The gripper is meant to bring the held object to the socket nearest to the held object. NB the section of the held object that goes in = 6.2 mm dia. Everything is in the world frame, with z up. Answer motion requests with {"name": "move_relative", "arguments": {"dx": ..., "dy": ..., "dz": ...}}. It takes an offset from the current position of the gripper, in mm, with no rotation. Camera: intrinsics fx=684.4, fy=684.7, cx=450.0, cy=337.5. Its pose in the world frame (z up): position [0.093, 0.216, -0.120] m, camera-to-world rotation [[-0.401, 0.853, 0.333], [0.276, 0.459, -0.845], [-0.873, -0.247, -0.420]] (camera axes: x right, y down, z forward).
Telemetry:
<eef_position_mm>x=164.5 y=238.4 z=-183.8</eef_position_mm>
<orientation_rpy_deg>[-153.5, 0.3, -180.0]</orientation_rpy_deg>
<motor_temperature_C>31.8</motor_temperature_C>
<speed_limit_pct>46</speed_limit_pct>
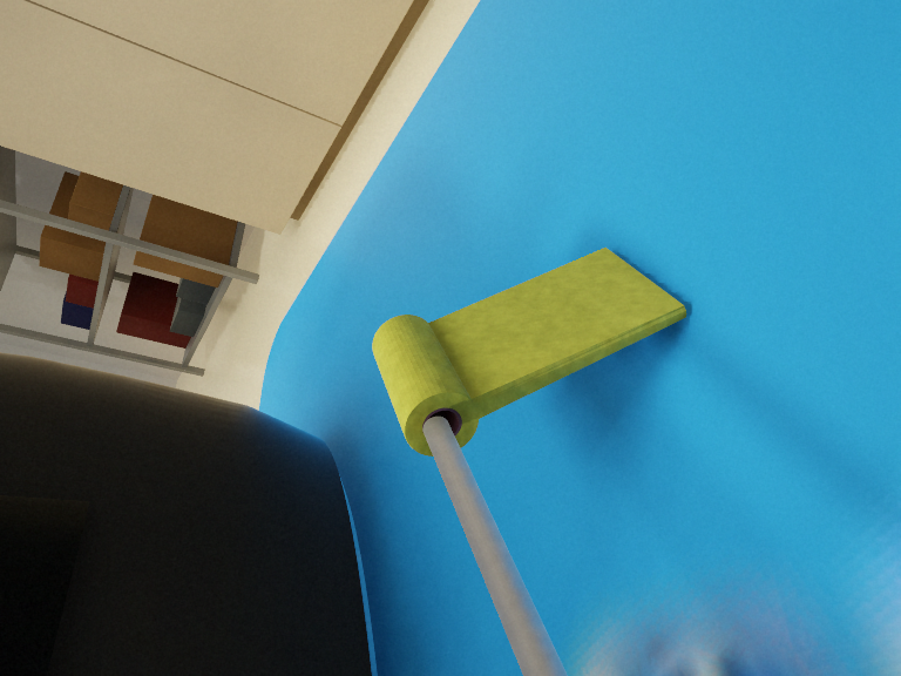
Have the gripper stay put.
{"name": "move_relative", "arguments": {"dx": 0.0, "dy": 0.0, "dz": 0.0}}

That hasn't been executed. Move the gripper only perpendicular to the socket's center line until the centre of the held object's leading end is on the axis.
{"name": "move_relative", "arguments": {"dx": 0.1, "dy": 0.0, "dz": -2.3}}
